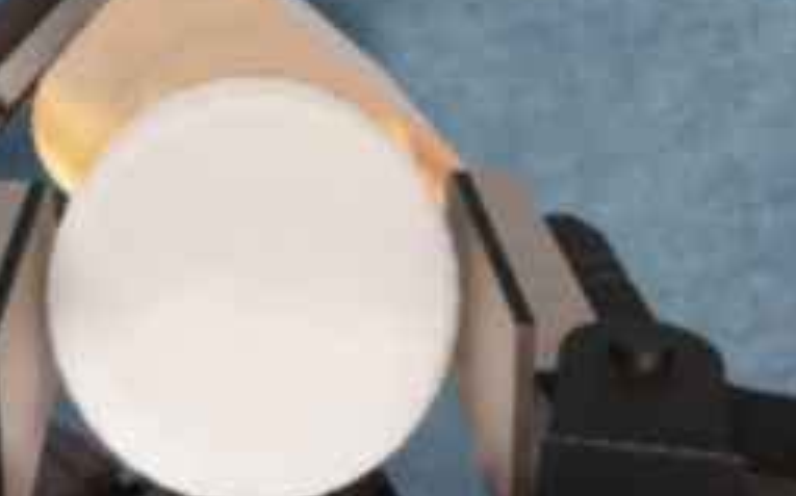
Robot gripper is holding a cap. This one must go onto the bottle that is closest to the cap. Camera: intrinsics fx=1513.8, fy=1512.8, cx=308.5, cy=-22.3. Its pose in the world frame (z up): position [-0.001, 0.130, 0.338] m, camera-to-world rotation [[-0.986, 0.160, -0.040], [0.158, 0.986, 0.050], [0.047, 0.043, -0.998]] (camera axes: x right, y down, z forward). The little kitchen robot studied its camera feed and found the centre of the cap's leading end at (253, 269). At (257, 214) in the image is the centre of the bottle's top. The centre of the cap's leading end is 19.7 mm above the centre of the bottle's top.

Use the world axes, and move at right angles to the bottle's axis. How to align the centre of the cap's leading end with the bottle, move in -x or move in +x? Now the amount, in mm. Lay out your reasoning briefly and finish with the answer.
Move right ≈ 0.6 mm, along [-0.99, 0.16, 0.00]
Move down in the image ≈ -2.0 mm, along [0.16, 0.99, 0.00]
x: 0.6 × -0.99 + -2.0 × 0.16 = -0.9 mm
Answer: -x, 0.9 mm
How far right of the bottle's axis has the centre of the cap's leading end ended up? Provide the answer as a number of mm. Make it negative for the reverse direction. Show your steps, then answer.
Leading end at (253, 269), bottle at (257, 214)
Gap along the axis ≈ 19.7 mm
Pushed straight on, it lands at (251, 230)
Its miss has a component of 5.4 px left
Scale that way ≈ 8.39 px/mm
Offset = 5.4 / 8.39 = 0.6 mm
Answer: -0.6
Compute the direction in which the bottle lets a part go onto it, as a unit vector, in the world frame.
[0.00, 0.00, -1.00]
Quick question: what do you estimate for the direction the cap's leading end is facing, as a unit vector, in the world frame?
[0.00, 0.03, -1.00]
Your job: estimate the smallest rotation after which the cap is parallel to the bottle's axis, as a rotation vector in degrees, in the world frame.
[-2, 0, 0]
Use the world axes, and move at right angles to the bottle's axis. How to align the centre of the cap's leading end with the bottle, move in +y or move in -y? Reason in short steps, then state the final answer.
Move right ≈ 0.6 mm, along [-0.99, 0.16, 0.00]
Move down in the image ≈ -2.0 mm, along [0.16, 0.99, 0.00]
y: 0.6 × 0.16 + -2.0 × 0.99 = -1.9 mm
Answer: -y
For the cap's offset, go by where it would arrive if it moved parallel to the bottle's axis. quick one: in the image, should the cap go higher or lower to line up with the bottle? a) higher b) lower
a
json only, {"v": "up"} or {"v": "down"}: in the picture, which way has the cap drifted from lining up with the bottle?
{"v": "down"}
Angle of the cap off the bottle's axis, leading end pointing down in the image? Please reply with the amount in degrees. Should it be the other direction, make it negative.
+2
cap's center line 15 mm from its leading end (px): (254, 301)
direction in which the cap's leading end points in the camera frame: [-0.04, -0.02, 1.00]
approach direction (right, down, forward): [-0.05, -0.04, 1.00]
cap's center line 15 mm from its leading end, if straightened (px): (255, 305)
